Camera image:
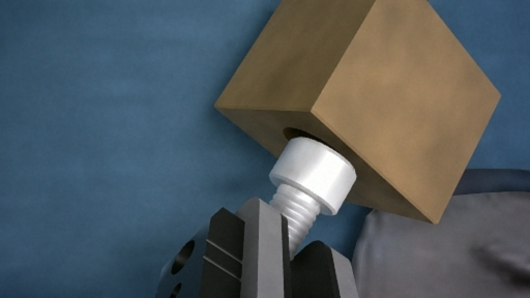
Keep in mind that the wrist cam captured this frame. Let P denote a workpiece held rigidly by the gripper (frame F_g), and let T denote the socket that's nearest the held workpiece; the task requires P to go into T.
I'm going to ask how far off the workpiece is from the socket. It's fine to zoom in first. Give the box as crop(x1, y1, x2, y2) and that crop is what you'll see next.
crop(220, 70, 420, 270)
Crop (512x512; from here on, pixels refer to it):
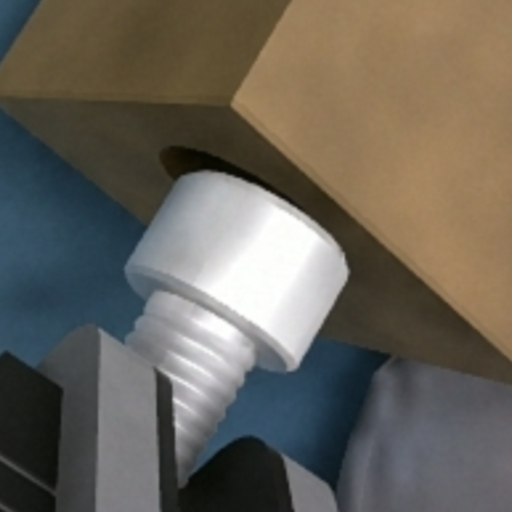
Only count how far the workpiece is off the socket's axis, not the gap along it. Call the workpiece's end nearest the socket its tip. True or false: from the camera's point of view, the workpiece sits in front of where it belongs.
True
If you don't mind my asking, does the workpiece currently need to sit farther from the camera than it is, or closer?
farther
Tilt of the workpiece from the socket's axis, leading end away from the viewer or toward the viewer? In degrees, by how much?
0°
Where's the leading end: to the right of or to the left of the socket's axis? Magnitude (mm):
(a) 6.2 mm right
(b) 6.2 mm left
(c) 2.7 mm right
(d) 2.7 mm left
c
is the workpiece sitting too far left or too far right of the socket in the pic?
too far right
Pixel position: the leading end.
(267, 219)
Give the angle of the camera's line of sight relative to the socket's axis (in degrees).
74
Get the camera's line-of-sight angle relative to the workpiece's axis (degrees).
74
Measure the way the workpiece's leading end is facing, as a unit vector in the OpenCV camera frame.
[0.51, -0.83, 0.23]
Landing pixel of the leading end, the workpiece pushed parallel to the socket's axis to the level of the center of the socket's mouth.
(284, 189)
